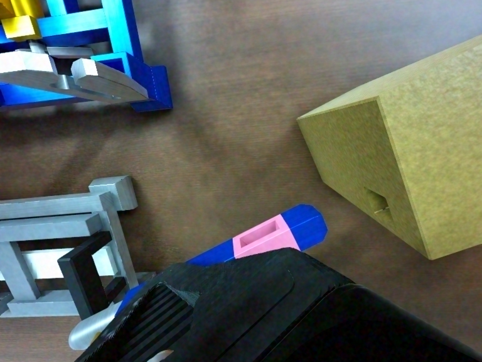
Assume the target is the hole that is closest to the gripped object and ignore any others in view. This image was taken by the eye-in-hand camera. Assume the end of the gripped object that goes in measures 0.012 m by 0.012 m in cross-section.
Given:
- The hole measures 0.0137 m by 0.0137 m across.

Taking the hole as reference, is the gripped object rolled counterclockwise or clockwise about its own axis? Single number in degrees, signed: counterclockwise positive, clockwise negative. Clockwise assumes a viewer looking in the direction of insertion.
-7
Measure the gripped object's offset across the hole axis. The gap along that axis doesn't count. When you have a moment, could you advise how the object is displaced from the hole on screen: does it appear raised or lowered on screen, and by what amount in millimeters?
Raised, 5 mm
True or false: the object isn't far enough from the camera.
True
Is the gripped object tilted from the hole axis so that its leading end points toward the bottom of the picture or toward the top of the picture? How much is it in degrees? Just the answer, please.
up, 4 deg
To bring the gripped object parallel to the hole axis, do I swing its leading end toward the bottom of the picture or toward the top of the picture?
down
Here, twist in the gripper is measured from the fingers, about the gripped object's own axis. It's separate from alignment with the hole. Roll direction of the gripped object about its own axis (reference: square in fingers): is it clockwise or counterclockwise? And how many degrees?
clockwise, 6 deg
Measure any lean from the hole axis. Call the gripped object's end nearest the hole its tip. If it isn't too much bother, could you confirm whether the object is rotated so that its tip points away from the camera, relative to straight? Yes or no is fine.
Yes
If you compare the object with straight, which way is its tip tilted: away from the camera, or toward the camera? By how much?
Away from the camera, 6 degrees
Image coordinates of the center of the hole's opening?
[378, 206]
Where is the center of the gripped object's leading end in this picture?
[320, 217]
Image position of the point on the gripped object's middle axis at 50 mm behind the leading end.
[211, 271]
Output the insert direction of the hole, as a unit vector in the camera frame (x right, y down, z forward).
[0.89, -0.43, -0.17]
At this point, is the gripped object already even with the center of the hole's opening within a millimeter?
no
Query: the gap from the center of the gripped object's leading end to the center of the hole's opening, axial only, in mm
23 mm
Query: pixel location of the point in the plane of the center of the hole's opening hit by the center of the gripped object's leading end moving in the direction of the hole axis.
[376, 193]
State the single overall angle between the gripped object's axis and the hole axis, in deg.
7 deg
